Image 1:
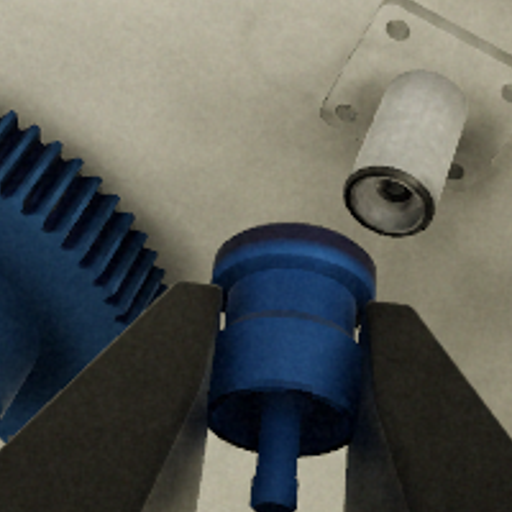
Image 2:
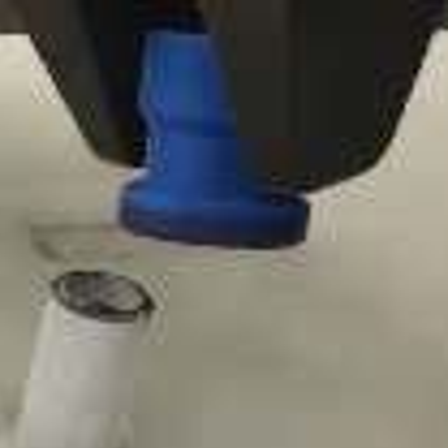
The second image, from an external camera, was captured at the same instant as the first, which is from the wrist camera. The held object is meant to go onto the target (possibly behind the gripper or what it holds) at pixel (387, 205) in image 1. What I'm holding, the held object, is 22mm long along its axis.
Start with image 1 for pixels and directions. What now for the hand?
Tilt the held object's tail end 15° left and 5° toward the camera, pivoting on its leading end. Shift the held object 5.4 mm right and 4.4 mm toward the camera. Then guide it straight on.
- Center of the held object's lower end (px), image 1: [295, 267]
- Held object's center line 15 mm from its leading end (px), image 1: [280, 423]
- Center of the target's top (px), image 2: [102, 292]
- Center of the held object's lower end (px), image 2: [209, 234]
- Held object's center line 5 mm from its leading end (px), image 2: [219, 169]
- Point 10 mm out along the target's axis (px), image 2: [131, 175]
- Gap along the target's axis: 7.0 mm
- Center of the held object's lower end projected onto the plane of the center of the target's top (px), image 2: [187, 316]
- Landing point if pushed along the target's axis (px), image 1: [319, 213]
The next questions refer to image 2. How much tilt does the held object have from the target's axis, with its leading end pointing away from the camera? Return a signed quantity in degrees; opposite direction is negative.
-14
